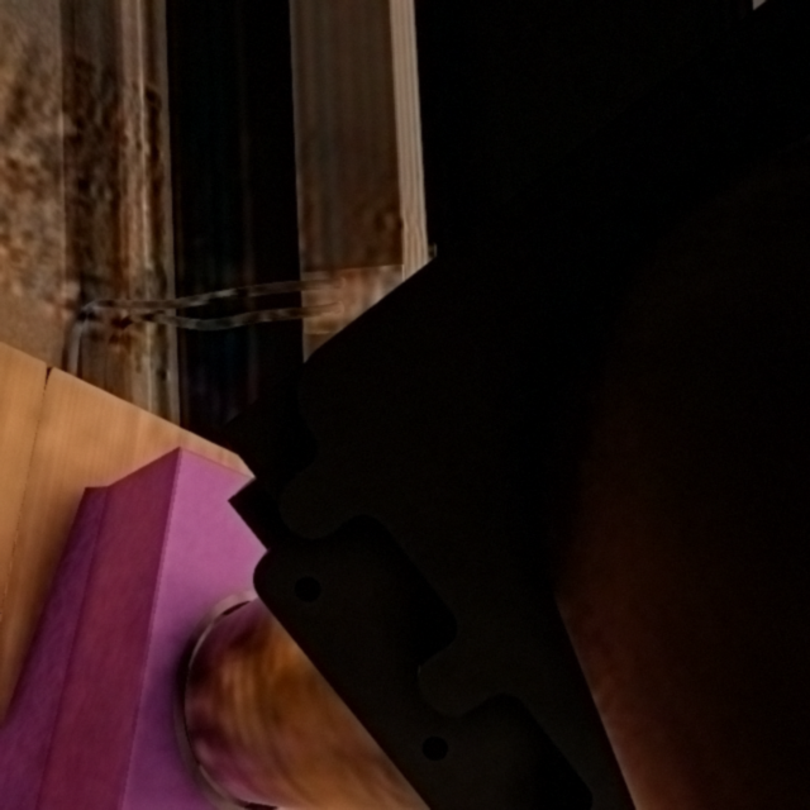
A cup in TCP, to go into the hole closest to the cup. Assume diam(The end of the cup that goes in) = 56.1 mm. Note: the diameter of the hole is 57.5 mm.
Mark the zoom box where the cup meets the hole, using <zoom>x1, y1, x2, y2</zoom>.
<zoom>40, 470, 380, 810</zoom>
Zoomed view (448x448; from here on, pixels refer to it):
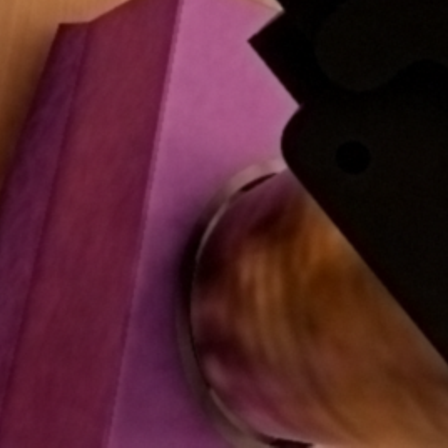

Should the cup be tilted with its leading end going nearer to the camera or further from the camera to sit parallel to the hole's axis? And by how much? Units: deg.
3.2° nearer

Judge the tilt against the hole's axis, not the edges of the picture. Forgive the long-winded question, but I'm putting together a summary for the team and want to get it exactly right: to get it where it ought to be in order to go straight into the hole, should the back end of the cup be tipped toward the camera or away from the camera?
Away

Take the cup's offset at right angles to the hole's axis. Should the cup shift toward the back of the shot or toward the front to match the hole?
Toward the back

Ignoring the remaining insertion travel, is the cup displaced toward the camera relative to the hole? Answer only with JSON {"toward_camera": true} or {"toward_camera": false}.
{"toward_camera": true}
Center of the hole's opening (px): [299, 302]
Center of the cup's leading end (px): [291, 303]
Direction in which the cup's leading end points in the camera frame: [-0.72, 0.37, 0.58]
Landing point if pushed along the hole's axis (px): [272, 307]
